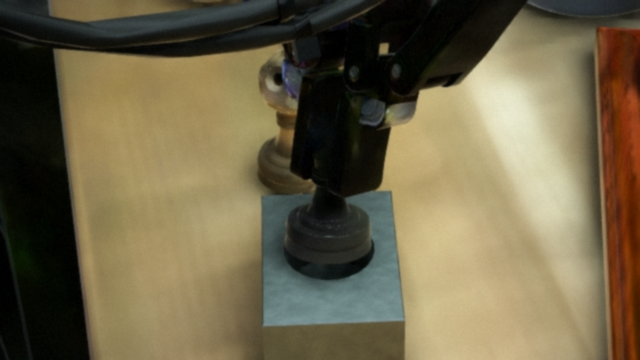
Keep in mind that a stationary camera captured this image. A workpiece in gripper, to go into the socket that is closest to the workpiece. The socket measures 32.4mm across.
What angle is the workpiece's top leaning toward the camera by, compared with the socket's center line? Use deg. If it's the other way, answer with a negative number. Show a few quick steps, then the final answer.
If it were straight, the workpiece would be seen about 48° from end-on
It's seen about 62° from end-on
Its top leans 62 - 48 = 14° away from the camera, so its leading end points toward the camera
Final answer: -14

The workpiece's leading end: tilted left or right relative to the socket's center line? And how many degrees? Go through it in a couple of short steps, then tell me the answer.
Leading end at (328, 243)
30 mm back along its center line: (329, 167)
If it were straight, that would be at (326, 178)
The difference has a component of 3.6 px right
At about 2.9 px/mm, that's 3.6 / 2.9 = 1.2 mm
Its top leans asin(1.2 / 30) = 2° that way, so its leading end points left
Final answer: Left, 2 degrees

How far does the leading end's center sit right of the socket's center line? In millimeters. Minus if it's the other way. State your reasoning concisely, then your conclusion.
Leading end at (328, 243), socket at (329, 248)
Gap along the axis ≈ 4.0 mm
Pushed straight in, it lands at (328, 251)
Its miss has a component of 0.9 px left
Scale that way ≈ 2.79 px/mm
Offset = 0.9 / 2.79 = 0.3 mm
Final answer: -0.3

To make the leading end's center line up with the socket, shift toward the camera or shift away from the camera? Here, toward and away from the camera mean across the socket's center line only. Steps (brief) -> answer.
Leading end at (328, 243), socket at (329, 248)
Gap along the axis ≈ 4.0 mm
Pushed straight in, it lands at (328, 251)
Its miss has a component of 3.1 px toward the camera
Scale that way ≈ 1.89 px/mm
Offset = 3.1 / 1.89 = 1.6 mm
Final answer: Away
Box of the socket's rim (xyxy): [283, 218, 374, 280]
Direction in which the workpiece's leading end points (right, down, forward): [-0.02, 0.90, 0.43]
